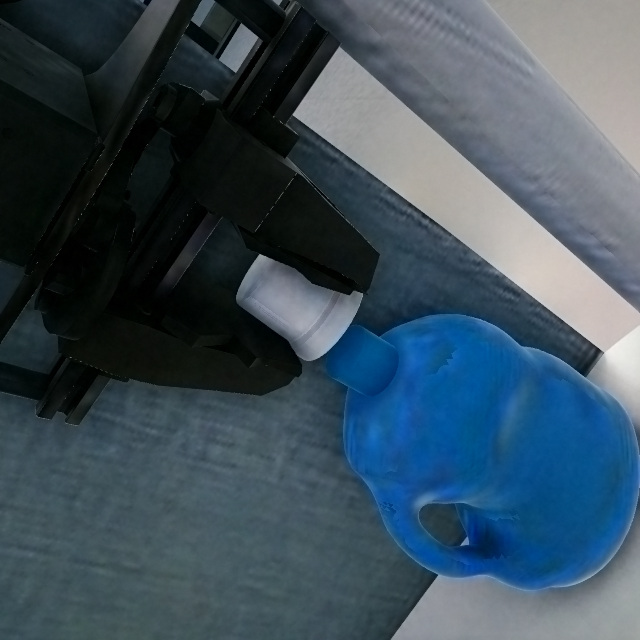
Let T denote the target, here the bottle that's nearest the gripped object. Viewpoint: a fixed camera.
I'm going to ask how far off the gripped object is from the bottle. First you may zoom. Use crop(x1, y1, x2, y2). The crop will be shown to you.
crop(230, 210, 400, 380)
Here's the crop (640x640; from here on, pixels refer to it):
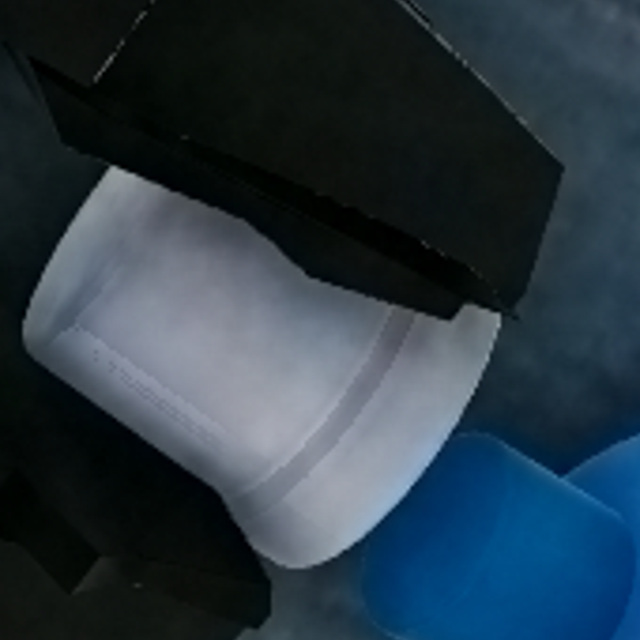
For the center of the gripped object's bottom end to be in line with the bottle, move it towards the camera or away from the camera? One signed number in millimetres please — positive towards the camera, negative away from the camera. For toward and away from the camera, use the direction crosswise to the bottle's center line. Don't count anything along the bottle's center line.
+2
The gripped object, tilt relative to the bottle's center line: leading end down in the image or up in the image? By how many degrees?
3 degrees down
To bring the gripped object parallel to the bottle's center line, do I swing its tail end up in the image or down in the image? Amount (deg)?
3 degrees down
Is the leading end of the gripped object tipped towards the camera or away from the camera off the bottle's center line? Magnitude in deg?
9 degrees towards
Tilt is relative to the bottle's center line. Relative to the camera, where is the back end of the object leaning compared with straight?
Away from the camera
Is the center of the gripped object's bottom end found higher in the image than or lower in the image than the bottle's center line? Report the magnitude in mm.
5 mm higher
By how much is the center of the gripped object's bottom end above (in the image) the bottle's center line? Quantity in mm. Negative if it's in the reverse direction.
+5
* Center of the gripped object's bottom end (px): (386, 411)
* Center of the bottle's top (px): (430, 529)
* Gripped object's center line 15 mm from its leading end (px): (209, 291)
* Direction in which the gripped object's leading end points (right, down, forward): [0.79, 0.53, 0.32]
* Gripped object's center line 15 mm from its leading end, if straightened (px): (213, 306)
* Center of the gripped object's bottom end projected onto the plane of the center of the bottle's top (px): (458, 455)
